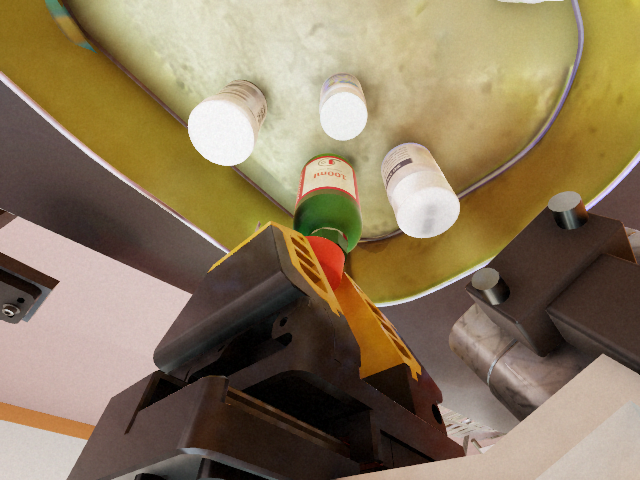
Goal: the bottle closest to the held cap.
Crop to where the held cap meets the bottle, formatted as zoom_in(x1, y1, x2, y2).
zoom_in(260, 210, 360, 310)
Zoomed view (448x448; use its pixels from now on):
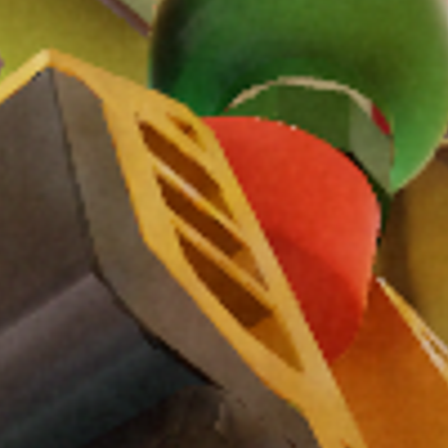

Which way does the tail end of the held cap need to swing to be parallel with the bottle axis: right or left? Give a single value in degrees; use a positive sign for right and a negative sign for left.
+9

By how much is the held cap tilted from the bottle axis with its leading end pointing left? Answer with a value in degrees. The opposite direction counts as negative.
-9

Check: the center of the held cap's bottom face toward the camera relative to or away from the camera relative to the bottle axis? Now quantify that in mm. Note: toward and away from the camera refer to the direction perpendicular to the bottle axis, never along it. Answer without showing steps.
Toward, 6 mm

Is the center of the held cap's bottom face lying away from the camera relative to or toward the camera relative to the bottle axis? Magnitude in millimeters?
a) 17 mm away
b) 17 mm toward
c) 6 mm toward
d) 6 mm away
c

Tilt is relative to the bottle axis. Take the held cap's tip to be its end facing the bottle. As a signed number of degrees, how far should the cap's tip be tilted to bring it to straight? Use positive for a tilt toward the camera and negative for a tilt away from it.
-8°
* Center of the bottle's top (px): [295, 214]
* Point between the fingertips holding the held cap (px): [242, 225]
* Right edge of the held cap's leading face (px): [379, 221]
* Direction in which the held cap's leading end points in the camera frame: [0.19, -0.71, 0.68]
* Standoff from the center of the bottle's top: 5 mm
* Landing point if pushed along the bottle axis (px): [256, 173]
